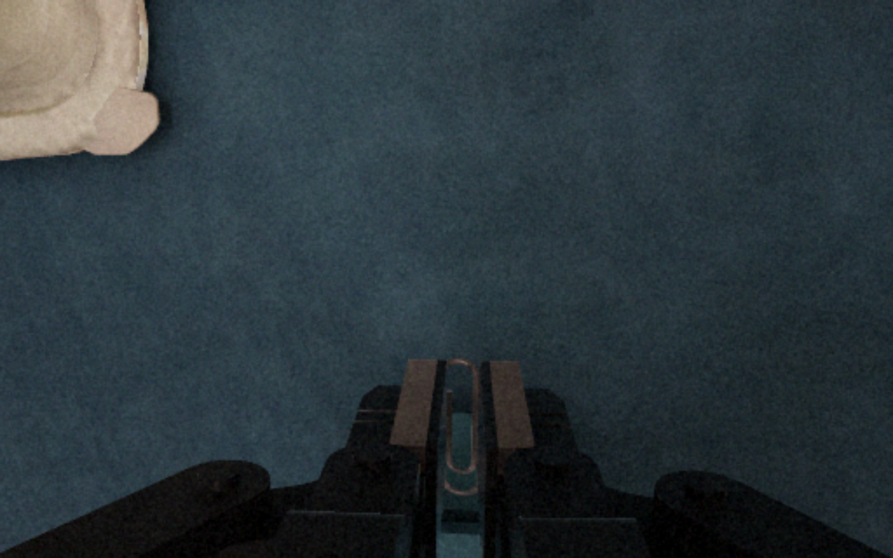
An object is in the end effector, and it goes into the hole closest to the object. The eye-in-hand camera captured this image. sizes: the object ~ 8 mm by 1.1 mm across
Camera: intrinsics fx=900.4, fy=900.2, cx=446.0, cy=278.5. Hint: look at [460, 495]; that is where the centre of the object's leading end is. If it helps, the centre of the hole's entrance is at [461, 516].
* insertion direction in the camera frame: [0.08, 0.94, 0.34]
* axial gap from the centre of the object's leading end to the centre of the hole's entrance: 5 mm
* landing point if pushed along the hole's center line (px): [462, 516]
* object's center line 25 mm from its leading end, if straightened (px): [449, 373]
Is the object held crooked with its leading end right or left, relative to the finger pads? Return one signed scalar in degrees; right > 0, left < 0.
0
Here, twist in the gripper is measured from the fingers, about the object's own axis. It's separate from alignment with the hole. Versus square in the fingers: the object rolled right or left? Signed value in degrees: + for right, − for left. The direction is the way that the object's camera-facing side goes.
-12
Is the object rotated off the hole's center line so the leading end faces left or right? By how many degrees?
left, 5°
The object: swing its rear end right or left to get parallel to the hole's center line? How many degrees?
left, 5°
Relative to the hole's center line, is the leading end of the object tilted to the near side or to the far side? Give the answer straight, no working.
far side
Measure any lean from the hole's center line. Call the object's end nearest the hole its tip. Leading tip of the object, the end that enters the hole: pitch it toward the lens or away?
Toward the lens
